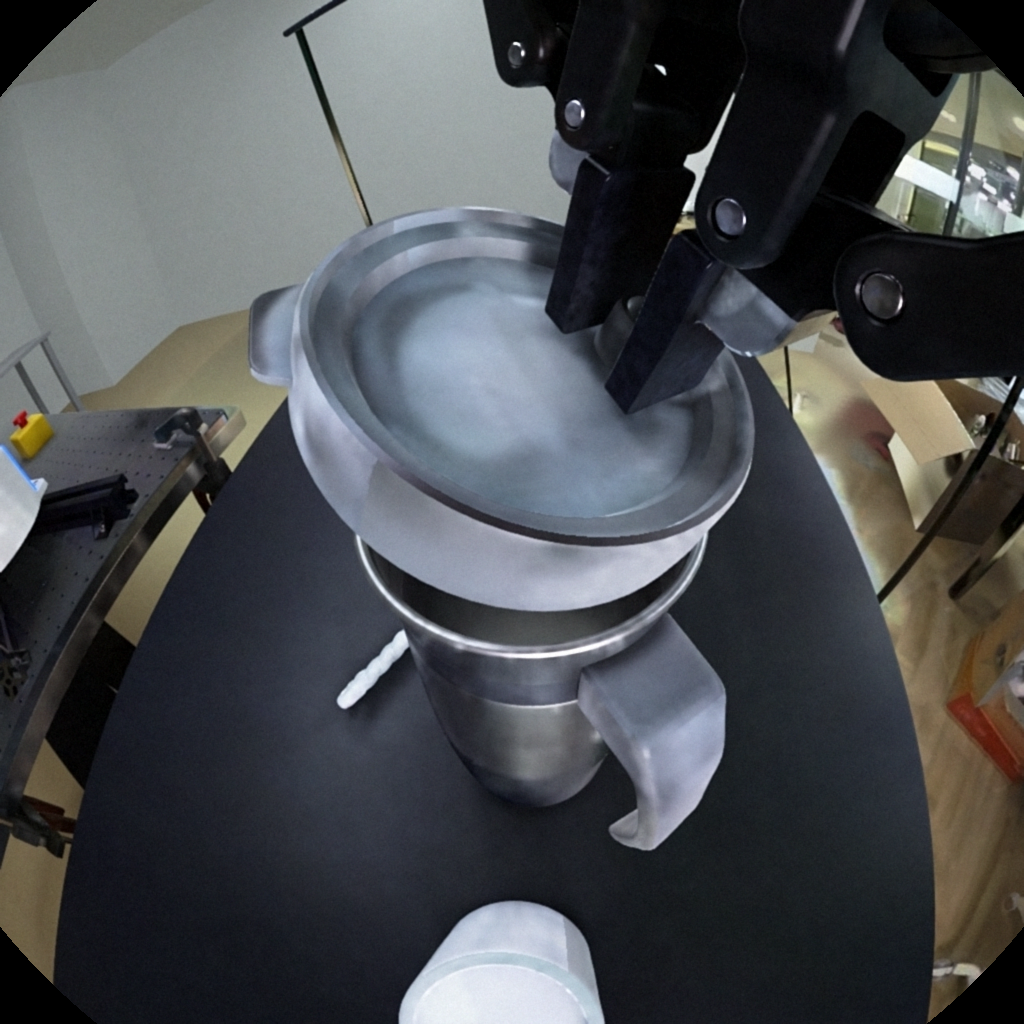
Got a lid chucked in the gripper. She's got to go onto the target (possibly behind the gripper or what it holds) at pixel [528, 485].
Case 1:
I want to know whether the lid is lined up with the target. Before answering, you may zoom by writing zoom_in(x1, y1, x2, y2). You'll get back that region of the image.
zoom_in(250, 260, 850, 860)
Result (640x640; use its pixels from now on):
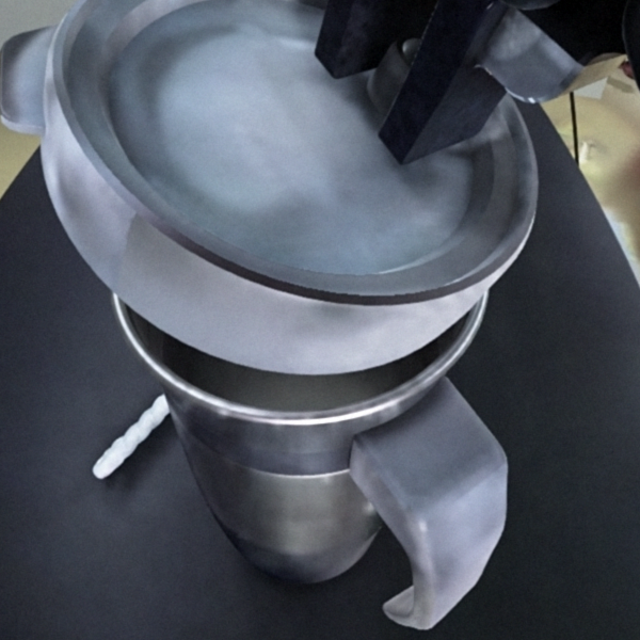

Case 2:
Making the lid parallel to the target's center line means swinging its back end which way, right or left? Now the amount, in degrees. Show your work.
Bottom at (289, 138)
20 mm back along its center line: (323, 62)
If it were straight, that would be at (285, 45)
The difference has a component of 36.8 px right
At about 5.84 px/mm, that's 36.8 / 5.84 = 6.3 mm
Its back end leans asin(6.3 / 20) = 18° that way, so its bottom points left
=> 18 deg left

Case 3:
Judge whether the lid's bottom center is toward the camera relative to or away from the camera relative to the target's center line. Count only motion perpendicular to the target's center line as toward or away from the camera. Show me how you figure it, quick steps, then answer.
Bottom at (289, 138), target at (296, 240)
Gap along the axis ≈ 20.6 mm
Pushed straight on, it lands at (292, 216)
Its miss has a component of 24.1 px away from the camera
Scale that way ≈ 3.11 px/mm
Offset = 24.1 / 3.11 = 7.7 mm
=> away

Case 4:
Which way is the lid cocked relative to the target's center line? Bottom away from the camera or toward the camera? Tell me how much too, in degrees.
15 deg away

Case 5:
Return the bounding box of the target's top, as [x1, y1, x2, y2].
[107, 135, 490, 421]

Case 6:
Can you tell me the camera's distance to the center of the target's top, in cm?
10.4 cm

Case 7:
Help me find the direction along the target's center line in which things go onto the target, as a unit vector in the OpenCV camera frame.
[0.05, 0.67, 0.74]

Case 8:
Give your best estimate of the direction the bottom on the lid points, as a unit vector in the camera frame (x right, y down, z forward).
[-0.27, 0.45, 0.85]

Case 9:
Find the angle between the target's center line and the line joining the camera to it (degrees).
46

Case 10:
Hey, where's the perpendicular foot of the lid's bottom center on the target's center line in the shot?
(294, 161)
